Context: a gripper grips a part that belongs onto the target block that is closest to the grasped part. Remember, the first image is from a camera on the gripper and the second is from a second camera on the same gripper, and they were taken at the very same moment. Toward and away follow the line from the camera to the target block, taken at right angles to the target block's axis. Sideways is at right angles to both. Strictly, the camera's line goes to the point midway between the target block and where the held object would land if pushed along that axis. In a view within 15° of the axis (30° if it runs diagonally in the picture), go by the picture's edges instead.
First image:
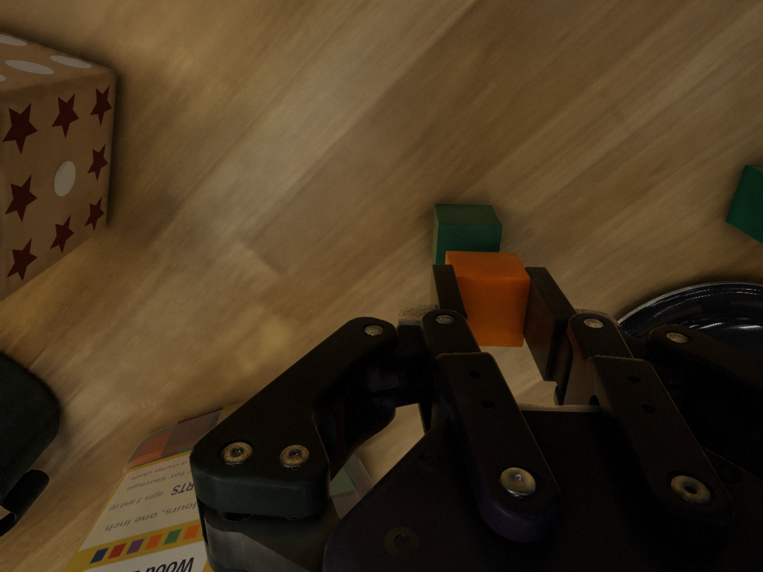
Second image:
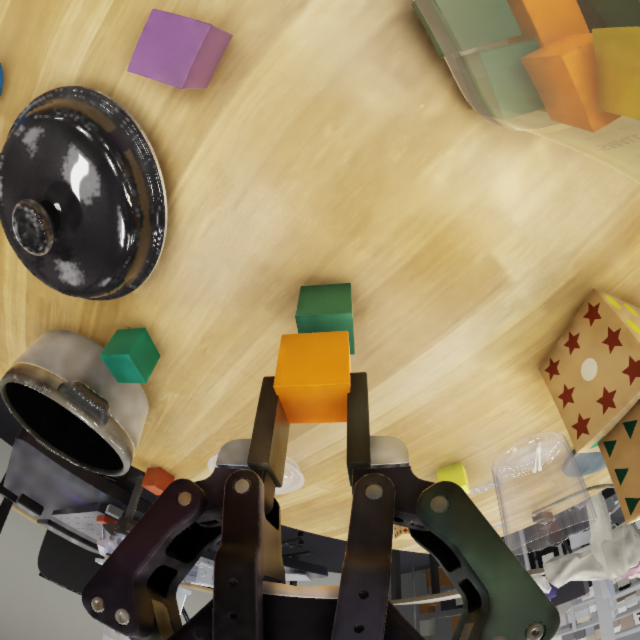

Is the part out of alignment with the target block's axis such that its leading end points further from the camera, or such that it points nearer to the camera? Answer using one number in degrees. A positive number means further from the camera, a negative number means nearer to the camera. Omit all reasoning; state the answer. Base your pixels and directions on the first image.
5

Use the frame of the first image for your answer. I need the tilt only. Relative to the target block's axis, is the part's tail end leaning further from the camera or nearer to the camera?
Nearer

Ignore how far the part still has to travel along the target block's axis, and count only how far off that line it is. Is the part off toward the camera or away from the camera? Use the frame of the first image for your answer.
away from the camera

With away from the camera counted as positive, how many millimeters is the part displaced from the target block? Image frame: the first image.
5 mm

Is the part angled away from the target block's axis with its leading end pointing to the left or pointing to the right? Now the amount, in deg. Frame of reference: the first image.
1° left

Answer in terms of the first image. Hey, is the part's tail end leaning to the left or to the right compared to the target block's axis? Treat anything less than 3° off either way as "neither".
neither
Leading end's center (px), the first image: (477, 283)
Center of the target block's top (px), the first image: (467, 254)
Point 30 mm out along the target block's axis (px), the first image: (478, 289)
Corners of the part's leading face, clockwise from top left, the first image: (445, 250), (516, 252), (507, 314), (441, 312)
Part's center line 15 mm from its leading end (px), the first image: (483, 299)
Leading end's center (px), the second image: (318, 354)
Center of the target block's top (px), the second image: (326, 336)
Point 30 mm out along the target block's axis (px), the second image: (323, 386)
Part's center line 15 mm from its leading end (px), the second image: (316, 383)
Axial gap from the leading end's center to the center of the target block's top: 16 mm
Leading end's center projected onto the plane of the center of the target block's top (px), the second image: (320, 328)
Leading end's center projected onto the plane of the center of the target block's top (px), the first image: (471, 264)

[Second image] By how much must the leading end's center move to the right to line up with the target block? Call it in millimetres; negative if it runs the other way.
3

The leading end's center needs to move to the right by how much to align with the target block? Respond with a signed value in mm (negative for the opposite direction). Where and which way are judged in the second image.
3
